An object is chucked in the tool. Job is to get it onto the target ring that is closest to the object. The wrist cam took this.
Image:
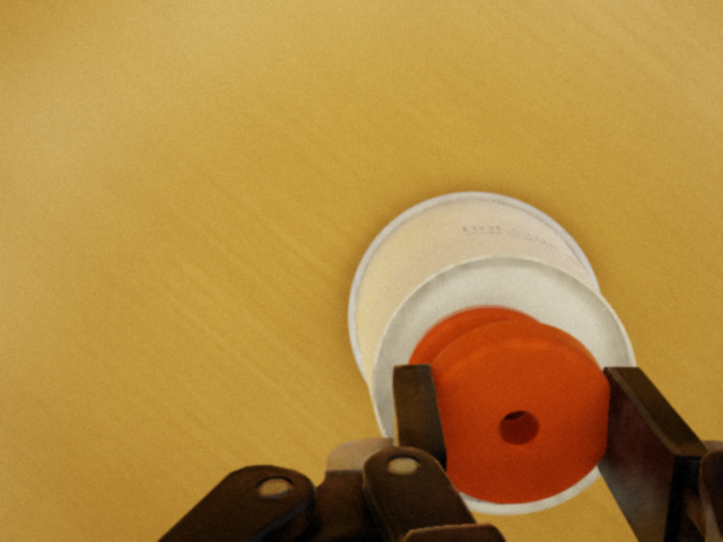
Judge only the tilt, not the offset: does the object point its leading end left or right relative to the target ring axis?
Left

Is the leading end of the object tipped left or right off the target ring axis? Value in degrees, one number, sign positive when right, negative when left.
-4.6

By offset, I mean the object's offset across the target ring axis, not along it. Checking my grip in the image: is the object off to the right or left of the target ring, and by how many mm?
Right, 2.8 mm

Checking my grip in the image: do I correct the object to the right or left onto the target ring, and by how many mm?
Left, 2.8 mm

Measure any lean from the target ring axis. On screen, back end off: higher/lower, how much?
Lower, 19.1°

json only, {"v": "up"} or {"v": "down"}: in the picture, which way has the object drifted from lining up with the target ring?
{"v": "up"}

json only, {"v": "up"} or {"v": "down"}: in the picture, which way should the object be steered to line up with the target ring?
{"v": "down"}
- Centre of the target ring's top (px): (490, 395)
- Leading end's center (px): (509, 400)
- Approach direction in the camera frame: [0.07, -0.08, 0.99]
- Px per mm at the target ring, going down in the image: 4.6
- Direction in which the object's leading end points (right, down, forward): [-0.01, -0.40, 0.92]

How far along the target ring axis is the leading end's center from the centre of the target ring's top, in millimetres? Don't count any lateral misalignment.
Can't tell exactly when looking along the axis: probably 9 to 29 mm. A look from the side would help.
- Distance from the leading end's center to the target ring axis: 3.3 mm
